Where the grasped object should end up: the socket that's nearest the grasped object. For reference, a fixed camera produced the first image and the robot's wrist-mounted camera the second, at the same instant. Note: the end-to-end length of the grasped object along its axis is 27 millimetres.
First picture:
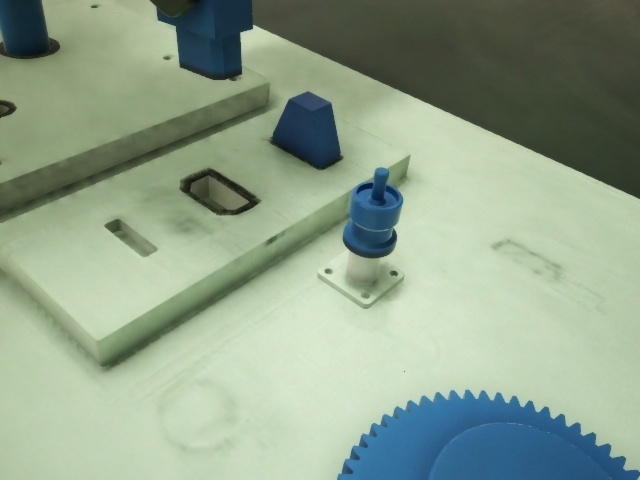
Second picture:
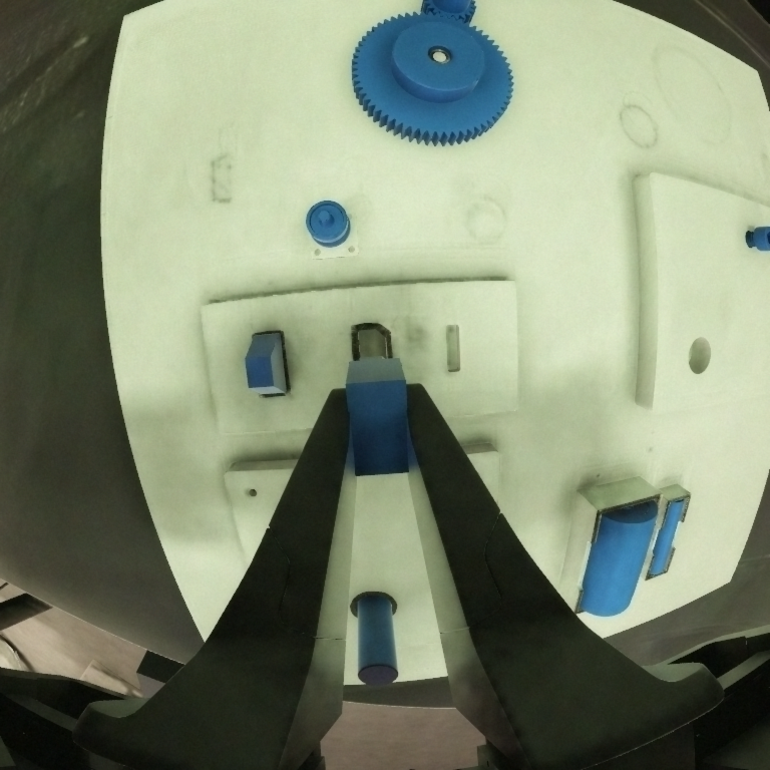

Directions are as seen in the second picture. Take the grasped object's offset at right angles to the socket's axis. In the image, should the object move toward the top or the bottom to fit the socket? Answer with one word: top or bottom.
top
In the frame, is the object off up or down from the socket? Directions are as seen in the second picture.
down
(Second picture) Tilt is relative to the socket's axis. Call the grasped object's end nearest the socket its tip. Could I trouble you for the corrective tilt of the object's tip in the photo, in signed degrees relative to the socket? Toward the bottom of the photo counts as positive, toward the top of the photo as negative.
+6°
